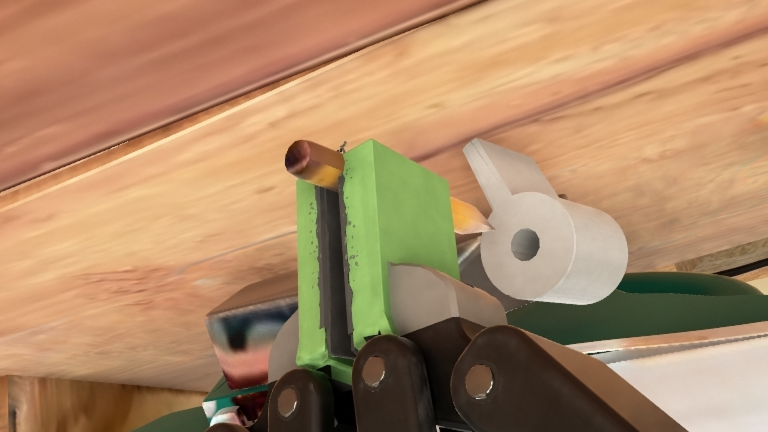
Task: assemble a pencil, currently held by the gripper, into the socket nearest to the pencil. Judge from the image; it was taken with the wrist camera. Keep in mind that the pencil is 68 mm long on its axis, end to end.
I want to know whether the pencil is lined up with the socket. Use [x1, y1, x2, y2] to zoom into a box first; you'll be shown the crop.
[450, 170, 580, 300]
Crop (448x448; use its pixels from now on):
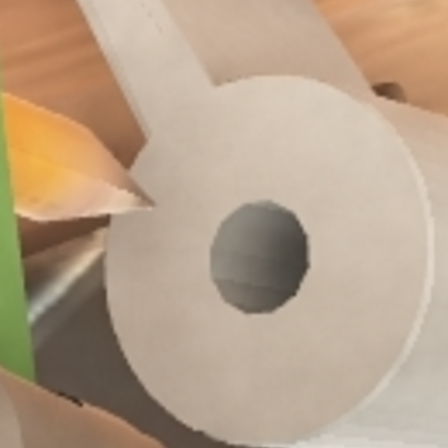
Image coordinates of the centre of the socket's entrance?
(258, 257)
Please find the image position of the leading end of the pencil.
(156, 206)
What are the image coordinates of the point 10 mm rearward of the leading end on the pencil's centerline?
(80, 178)
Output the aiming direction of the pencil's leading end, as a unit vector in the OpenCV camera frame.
[0.63, 0.21, 0.75]
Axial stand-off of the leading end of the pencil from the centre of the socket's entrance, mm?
14 mm
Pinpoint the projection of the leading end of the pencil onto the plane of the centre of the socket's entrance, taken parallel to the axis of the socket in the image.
(261, 228)
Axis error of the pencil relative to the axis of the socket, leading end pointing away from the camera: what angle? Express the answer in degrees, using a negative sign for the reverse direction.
1.3
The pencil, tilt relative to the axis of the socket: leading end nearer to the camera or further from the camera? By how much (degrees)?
1.3° further
